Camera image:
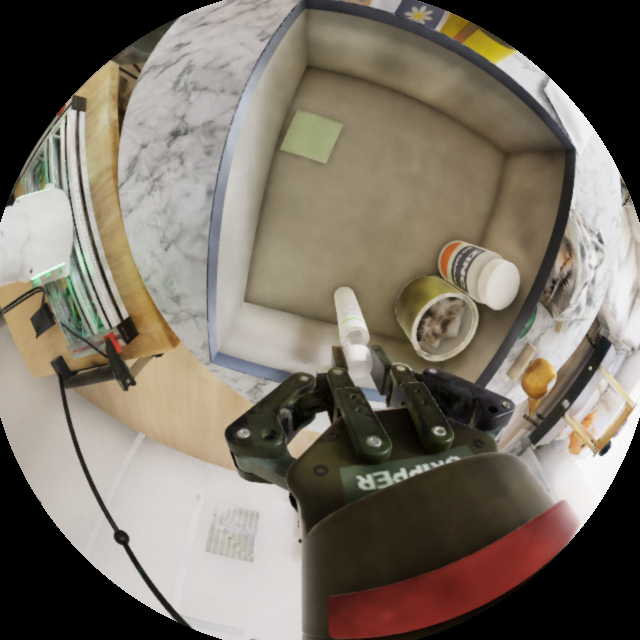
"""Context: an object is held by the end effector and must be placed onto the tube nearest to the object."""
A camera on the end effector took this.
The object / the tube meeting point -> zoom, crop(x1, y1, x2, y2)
crop(290, 290, 390, 390)
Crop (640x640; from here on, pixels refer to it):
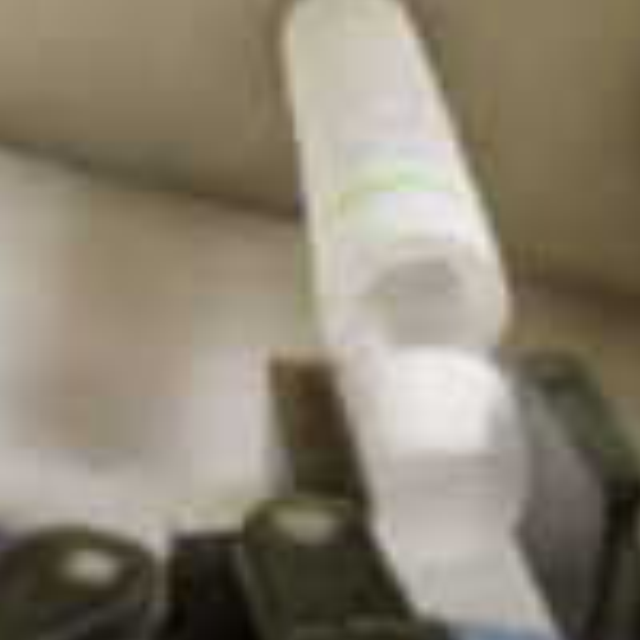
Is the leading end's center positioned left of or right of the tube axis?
Left
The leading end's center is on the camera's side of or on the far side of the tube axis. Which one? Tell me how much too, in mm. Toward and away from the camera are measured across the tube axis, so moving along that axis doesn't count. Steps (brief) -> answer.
Leading end at (414, 416), tube at (416, 312)
Gap along the axis ≈ 15.0 mm
Pushed straight on, it lands at (398, 347)
Its miss has a component of 29.7 px away from the camera
Scale that way ≈ 6.61 px/mm
Offset = 29.7 / 6.61 = 4.5 mm
So: Far side, 4.5 mm
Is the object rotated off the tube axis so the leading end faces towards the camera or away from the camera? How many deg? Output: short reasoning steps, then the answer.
If it were straight, the object would be seen about 37° from end-on
It's seen about 50° from end-on
Its tail end leans 50 - 37 = 13° away from the camera, so its leading end points towards the camera
So: Towards, 13 degrees
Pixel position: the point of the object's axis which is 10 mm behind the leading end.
(424, 482)
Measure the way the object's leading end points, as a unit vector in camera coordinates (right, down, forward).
[-0.01, -0.65, 0.76]
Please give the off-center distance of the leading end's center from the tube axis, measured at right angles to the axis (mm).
5.5 mm
